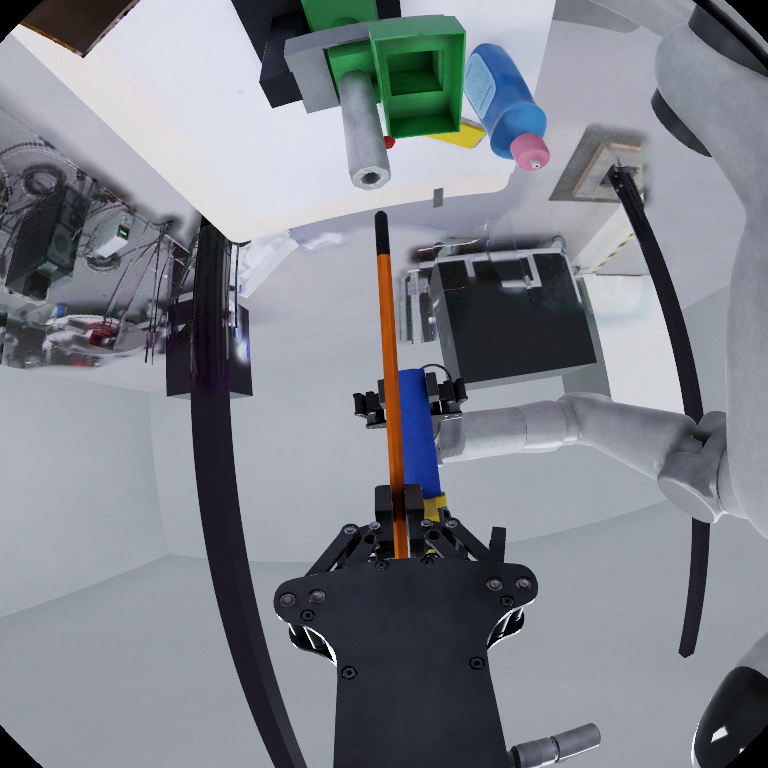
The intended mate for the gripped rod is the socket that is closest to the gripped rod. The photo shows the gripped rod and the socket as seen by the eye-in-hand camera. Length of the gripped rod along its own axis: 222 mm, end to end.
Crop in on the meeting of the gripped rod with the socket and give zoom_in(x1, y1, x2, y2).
zoom_in(310, 150, 430, 270)
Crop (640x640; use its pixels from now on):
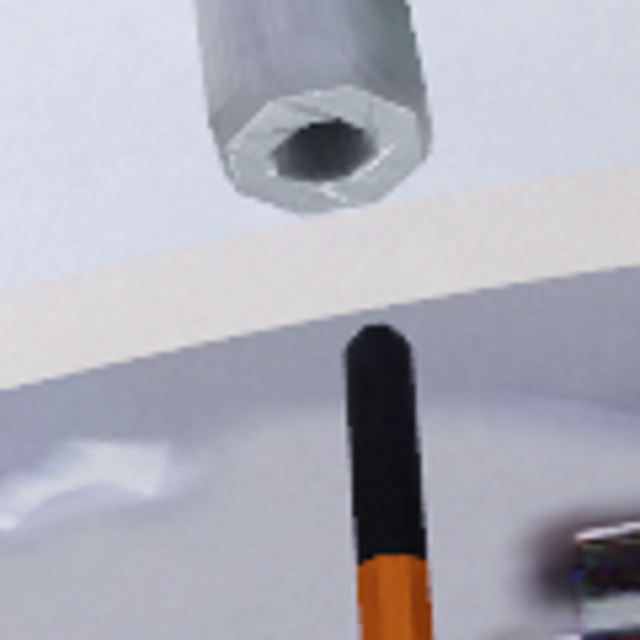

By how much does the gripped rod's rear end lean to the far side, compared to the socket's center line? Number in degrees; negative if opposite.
3.8

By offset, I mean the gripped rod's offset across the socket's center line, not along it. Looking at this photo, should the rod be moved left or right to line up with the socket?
It should be moved left.

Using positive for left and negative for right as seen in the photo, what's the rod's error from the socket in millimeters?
-2.1 mm
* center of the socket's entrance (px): (326,154)
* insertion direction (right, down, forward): [-0.13, -0.98, 0.14]

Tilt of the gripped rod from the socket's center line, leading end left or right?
right

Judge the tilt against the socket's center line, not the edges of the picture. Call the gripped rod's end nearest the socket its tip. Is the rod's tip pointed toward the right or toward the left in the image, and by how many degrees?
Toward the right, 4.5°
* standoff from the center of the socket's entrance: 27.6 mm
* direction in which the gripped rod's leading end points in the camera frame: [-0.06, -1.00, 0.07]
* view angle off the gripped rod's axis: 58.3°
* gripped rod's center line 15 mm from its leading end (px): (384,457)
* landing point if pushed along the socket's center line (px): (344,138)
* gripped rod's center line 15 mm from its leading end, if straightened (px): (395,451)

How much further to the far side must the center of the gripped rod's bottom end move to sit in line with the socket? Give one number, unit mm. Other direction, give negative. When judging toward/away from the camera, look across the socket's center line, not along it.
2.4

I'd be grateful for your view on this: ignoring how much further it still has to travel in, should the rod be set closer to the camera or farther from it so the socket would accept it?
farther
